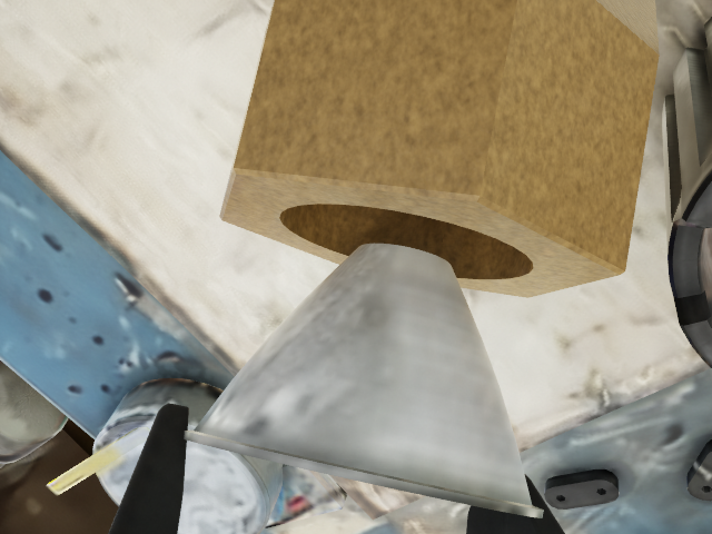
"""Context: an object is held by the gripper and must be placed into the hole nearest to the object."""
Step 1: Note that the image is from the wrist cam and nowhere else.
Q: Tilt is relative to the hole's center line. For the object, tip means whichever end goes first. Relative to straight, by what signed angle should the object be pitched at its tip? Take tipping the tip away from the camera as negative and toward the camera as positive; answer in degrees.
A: +2°
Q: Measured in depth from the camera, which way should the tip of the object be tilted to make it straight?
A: Toward the camera
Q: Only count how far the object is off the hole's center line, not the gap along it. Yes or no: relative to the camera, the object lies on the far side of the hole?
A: No
